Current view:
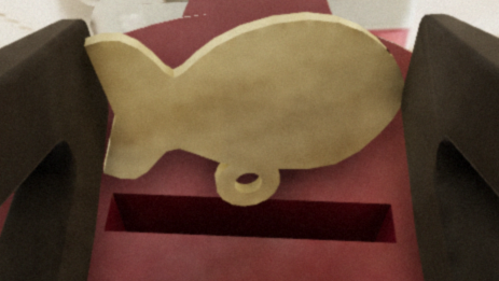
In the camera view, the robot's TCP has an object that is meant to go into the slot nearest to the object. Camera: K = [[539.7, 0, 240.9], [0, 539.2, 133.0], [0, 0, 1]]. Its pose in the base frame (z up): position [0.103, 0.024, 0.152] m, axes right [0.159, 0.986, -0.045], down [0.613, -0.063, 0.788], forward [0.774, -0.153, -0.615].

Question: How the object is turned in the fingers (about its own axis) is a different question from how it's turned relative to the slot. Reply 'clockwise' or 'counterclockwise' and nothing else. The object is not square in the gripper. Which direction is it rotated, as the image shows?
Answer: counterclockwise
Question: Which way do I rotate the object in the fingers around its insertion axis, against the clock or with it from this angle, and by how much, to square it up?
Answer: With the clock, 10°
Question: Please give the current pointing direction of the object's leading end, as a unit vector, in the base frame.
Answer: [0.96, -0.16, 0.24]
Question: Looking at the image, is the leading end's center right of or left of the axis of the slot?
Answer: left
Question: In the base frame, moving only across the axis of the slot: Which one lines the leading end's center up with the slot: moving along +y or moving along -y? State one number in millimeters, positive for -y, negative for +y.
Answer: -1
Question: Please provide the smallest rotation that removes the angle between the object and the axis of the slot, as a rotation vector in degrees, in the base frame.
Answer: [2, 14, 0]
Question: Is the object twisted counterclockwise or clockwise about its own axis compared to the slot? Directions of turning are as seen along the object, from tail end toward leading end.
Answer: counterclockwise
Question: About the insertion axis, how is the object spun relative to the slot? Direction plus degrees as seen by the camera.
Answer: CCW 11°
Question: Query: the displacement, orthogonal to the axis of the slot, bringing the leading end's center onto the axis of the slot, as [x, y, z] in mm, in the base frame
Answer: [0.1, 0.6, -0.3]
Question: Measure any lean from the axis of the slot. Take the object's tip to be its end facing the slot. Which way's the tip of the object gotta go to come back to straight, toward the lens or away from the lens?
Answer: Away
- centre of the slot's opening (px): (250, 217)
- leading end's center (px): (246, 201)
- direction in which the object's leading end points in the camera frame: [-0.01, 0.78, 0.62]
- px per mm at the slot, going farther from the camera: 5.5
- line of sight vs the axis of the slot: 29°
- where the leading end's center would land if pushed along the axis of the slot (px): (246, 218)
